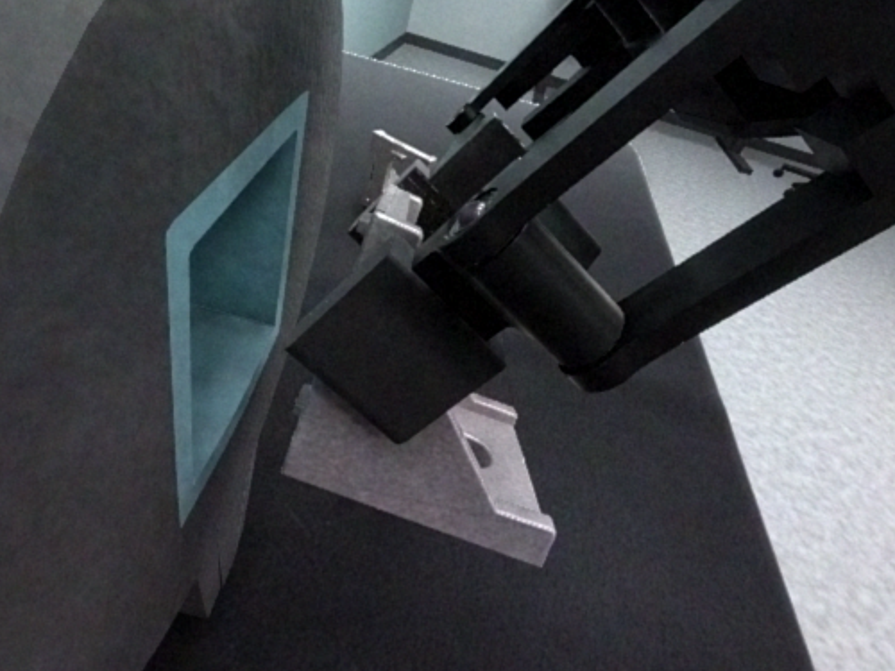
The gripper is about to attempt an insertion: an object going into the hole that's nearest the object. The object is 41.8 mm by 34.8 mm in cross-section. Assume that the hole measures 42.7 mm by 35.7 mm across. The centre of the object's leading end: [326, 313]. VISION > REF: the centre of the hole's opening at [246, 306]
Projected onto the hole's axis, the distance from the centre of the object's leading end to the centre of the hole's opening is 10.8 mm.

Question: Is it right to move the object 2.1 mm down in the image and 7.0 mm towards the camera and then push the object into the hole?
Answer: No. Swing the object's tail end 5.1 deg up in the image and 2.8 deg towards the camera, pivoting on its leading end. Turn it 19.9 deg counterclockwise, as seen from its tail end. Then make that move, and guide it straight in.

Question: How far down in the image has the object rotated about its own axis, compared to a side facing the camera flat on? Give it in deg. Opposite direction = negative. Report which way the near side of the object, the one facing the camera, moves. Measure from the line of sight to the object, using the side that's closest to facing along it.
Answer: 21.4

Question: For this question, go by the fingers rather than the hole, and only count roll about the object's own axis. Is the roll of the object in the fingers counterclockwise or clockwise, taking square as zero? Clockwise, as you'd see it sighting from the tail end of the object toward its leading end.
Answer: Clockwise

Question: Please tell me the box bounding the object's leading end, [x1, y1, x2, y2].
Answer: [289, 209, 364, 415]

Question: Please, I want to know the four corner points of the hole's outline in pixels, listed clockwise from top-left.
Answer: [298, 126], [274, 333], [192, 496], [188, 250]

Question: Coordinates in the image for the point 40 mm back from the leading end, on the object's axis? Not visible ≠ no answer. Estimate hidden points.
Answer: [558, 397]

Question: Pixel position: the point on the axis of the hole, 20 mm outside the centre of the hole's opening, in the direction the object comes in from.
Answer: [379, 341]

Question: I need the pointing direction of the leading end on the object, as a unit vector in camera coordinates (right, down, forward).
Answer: [-0.94, -0.35, -0.05]

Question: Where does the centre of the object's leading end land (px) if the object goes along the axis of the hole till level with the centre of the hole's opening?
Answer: [261, 296]

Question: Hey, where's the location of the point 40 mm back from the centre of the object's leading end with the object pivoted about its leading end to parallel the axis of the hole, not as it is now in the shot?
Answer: [568, 377]
